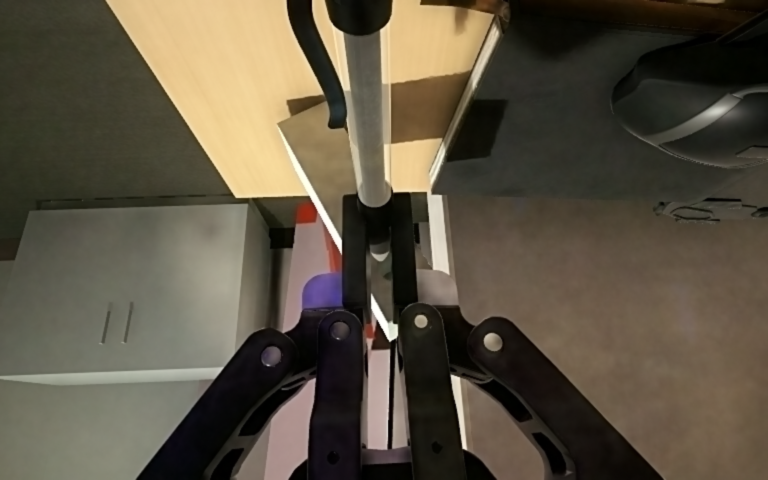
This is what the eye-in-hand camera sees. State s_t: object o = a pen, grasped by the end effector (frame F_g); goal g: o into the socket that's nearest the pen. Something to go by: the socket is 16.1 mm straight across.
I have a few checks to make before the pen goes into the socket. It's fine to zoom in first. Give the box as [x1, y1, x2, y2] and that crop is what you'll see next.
[340, 210, 470, 340]
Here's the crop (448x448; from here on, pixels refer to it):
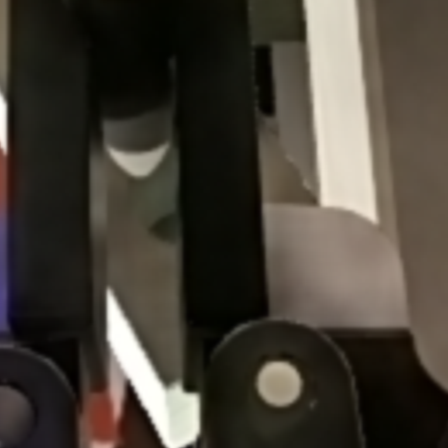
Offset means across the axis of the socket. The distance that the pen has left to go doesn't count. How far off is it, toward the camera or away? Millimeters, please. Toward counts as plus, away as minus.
+4.9 mm
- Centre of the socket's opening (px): (188, 188)
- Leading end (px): (139, 162)
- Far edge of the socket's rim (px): (184, 132)
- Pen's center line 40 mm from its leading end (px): (126, 17)
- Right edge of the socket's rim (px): (248, 184)
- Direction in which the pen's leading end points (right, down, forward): [0.02, 0.38, 0.93]
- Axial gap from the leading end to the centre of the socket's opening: 25.0 mm
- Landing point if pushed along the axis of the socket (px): (146, 226)
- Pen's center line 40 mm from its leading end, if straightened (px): (124, 17)
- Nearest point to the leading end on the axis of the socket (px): (186, 120)
